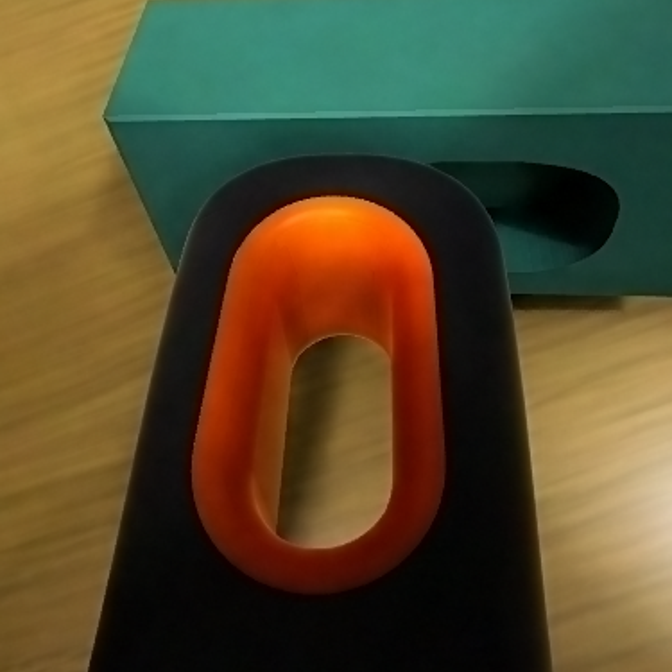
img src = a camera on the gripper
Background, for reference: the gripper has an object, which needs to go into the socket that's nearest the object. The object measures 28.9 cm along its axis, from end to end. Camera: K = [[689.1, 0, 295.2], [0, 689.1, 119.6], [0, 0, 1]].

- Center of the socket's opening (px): [471, 222]
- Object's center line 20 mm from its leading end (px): [338, 330]
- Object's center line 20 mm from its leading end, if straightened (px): [339, 331]
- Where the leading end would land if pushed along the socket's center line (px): [346, 176]

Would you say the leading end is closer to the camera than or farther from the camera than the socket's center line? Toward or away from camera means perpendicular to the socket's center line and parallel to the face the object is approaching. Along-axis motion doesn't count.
Closer
